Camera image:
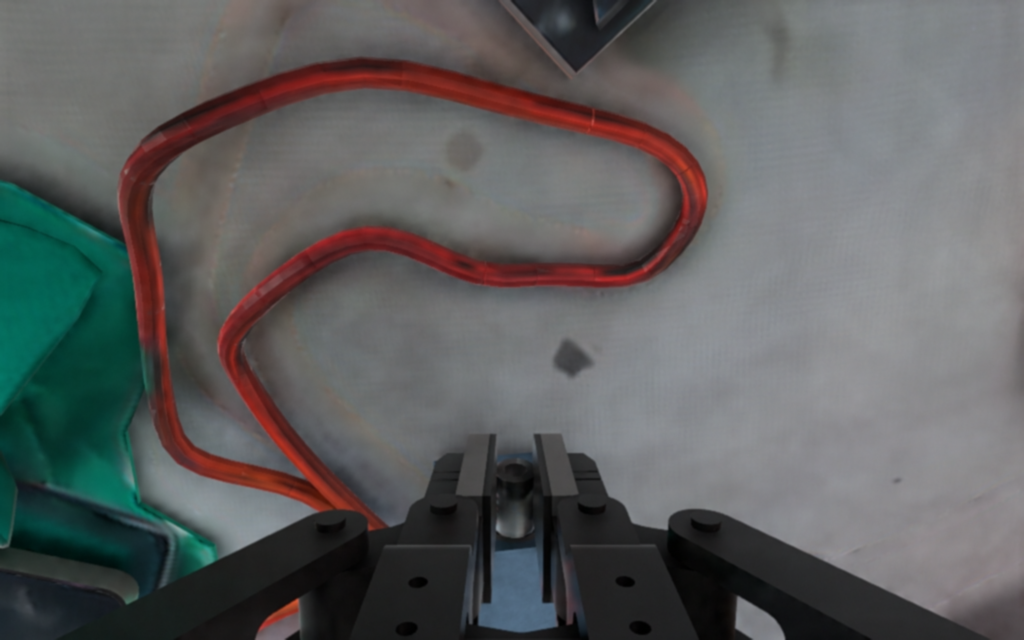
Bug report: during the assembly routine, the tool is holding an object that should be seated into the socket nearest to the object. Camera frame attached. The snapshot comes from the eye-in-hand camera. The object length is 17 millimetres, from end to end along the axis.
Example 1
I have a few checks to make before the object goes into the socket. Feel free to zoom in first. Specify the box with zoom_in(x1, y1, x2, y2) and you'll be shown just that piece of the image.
zoom_in(450, 420, 620, 590)
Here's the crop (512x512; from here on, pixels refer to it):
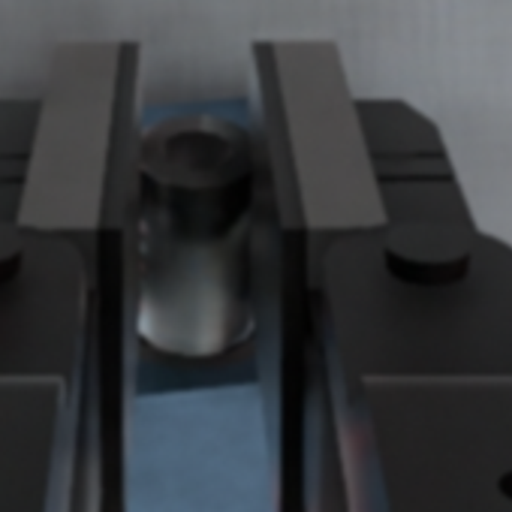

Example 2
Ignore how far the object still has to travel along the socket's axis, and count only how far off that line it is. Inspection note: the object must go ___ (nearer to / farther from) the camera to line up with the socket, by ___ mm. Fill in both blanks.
Farther from, 5 mm

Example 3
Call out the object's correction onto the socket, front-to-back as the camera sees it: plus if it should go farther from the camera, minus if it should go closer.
+5 mm

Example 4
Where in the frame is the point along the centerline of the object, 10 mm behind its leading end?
(195, 225)

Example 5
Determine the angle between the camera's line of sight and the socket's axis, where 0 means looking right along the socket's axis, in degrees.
52

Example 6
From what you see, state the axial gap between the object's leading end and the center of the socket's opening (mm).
2

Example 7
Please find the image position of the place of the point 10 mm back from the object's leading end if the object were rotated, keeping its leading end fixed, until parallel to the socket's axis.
(195, 224)

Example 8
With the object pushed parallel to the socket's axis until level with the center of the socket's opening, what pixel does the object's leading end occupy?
(194, 342)

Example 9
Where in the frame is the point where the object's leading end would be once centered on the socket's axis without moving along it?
(193, 284)
